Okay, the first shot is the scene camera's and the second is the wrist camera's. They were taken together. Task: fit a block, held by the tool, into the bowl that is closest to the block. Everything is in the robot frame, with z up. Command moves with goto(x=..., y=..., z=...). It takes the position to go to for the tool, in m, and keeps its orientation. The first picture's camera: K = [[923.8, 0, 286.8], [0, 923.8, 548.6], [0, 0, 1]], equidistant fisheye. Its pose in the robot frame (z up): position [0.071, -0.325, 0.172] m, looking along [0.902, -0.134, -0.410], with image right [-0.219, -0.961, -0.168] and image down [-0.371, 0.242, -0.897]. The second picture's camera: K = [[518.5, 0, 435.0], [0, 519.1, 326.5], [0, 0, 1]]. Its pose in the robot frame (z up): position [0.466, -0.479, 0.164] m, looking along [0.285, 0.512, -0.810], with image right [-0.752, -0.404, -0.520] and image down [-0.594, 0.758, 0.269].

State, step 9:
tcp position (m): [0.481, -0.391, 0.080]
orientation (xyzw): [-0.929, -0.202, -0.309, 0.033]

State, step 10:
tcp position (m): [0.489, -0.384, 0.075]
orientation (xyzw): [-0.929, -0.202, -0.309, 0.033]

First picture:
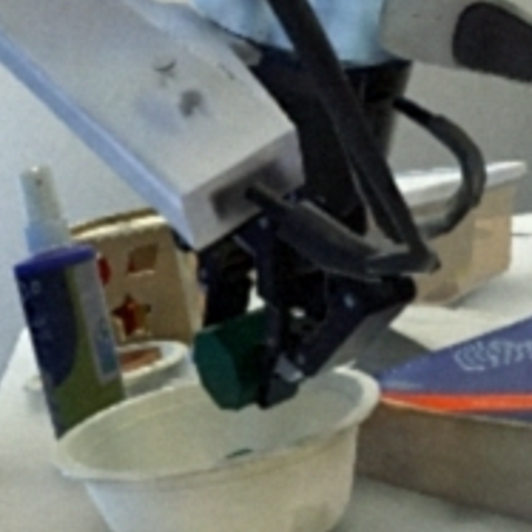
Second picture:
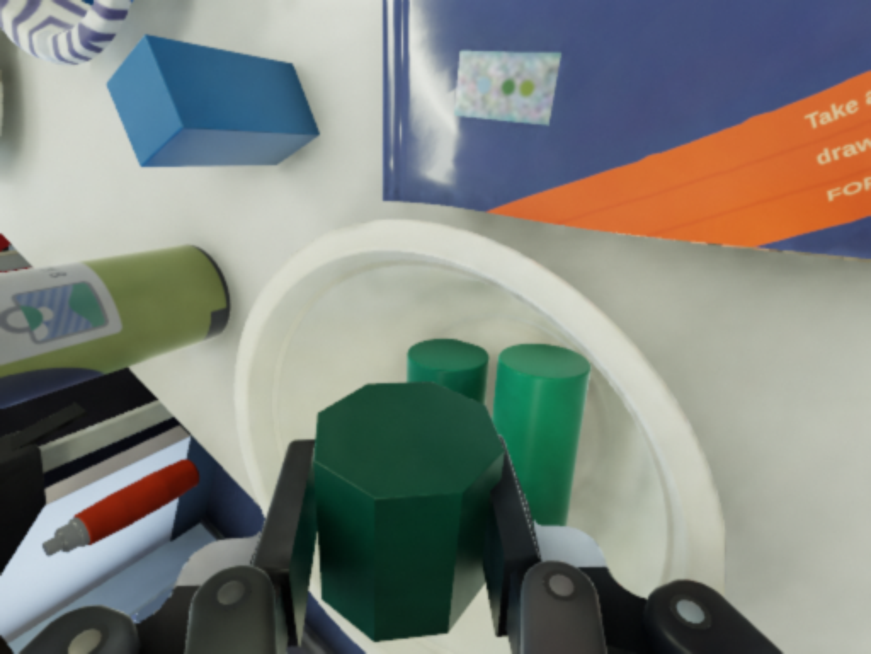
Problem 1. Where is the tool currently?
[0.489, -0.384, 0.075]
